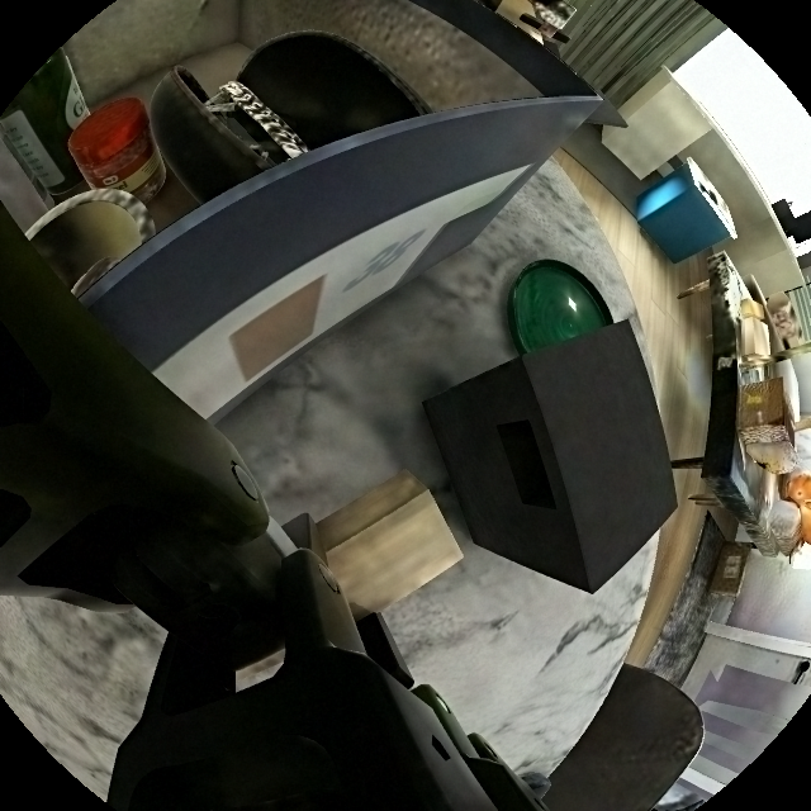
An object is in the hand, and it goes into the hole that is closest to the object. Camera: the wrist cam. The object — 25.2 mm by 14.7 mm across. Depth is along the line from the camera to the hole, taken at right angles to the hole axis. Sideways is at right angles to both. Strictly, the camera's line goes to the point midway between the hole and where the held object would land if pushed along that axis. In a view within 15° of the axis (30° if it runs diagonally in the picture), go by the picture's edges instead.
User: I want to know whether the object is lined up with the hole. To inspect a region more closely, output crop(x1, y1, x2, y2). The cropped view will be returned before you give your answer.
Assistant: crop(210, 330, 580, 700)
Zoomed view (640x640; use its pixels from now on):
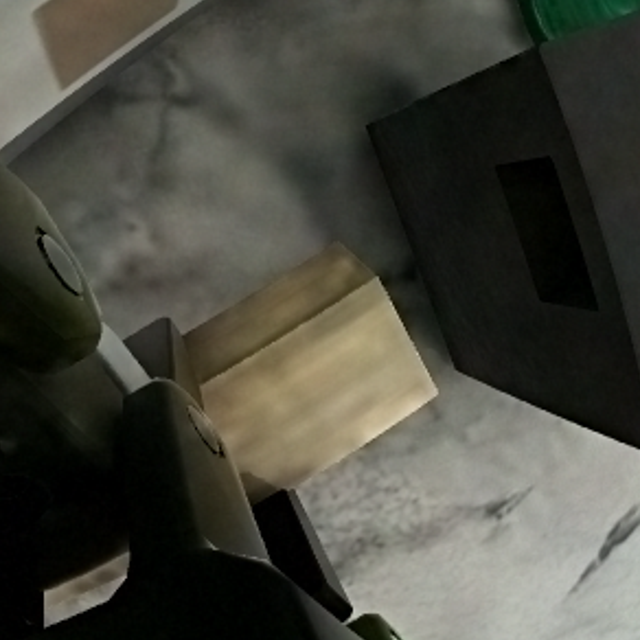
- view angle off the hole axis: 57 degrees
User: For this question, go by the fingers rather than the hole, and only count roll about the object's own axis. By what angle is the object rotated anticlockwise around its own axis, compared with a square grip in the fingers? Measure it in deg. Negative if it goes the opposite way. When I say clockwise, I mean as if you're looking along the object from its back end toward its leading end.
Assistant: -11
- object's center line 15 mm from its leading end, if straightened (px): [299, 359]
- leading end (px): [389, 318]
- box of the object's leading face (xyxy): [337, 239, 440, 394]
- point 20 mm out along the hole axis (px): [453, 285]
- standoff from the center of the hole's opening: 32.6 mm
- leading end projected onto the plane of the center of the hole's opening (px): [550, 234]
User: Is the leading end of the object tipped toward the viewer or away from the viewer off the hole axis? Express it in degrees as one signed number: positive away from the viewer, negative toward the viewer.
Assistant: -8
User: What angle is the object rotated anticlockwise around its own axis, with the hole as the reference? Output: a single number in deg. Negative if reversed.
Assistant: -18
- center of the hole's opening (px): [545, 235]
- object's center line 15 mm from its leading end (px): [306, 372]
